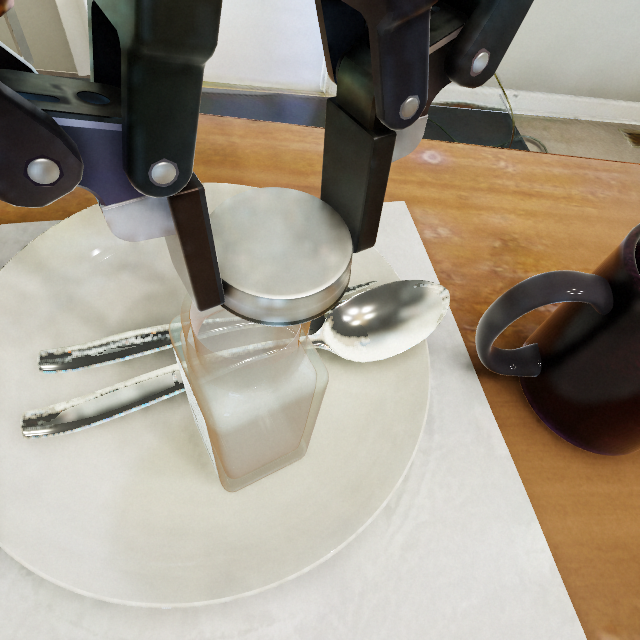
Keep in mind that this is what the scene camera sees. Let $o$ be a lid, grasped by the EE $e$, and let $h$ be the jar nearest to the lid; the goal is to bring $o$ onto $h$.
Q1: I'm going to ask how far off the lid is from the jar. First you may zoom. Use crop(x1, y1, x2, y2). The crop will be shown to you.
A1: crop(20, 110, 380, 470)
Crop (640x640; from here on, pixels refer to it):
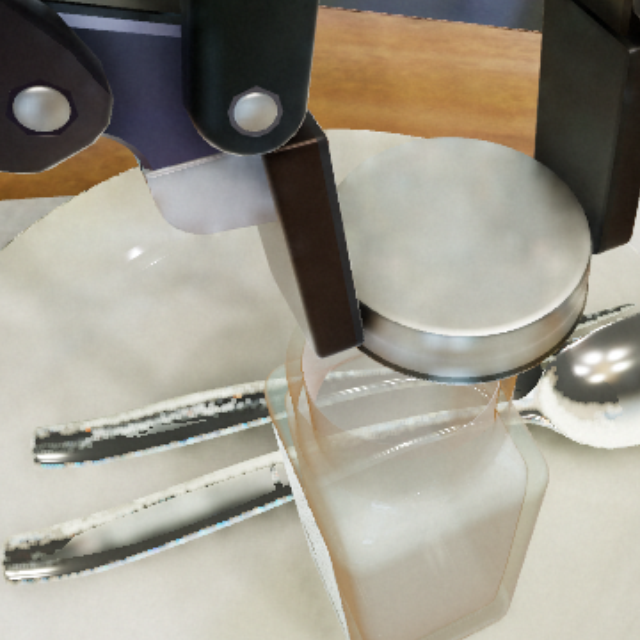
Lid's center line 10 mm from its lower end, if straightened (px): [459, 233]
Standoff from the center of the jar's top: 6.3 mm
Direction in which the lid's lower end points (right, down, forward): [-0.12, 0.54, 0.83]
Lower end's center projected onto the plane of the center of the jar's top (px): [455, 298]
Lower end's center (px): [457, 274]
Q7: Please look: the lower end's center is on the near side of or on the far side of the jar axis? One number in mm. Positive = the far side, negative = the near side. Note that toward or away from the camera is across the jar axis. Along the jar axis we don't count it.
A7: 12.4
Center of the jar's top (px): [403, 357]
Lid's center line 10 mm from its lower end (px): [459, 233]
